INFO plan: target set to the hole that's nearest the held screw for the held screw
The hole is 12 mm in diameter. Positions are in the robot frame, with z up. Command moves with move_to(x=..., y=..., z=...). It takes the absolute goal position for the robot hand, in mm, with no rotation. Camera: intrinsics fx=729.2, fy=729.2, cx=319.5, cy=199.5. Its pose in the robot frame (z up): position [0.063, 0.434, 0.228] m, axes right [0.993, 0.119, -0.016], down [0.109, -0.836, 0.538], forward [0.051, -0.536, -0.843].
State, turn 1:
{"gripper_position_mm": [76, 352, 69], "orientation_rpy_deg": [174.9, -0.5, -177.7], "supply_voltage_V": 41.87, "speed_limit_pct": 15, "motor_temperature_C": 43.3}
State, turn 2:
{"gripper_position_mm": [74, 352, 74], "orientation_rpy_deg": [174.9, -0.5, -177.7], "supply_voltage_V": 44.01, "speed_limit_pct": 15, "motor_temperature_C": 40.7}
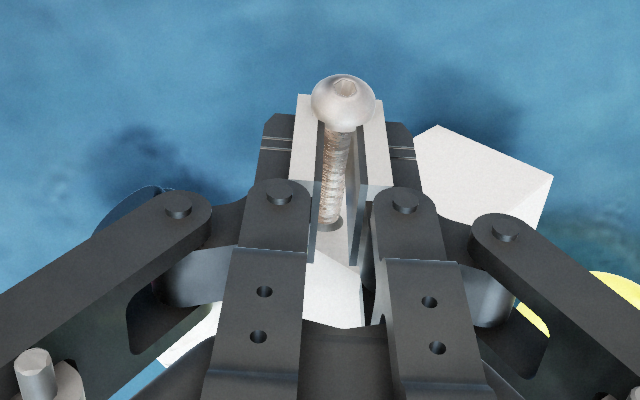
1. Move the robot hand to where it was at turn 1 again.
move_to(x=76, y=352, z=69)

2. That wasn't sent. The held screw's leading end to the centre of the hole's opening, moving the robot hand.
move_to(x=73, y=350, z=74)
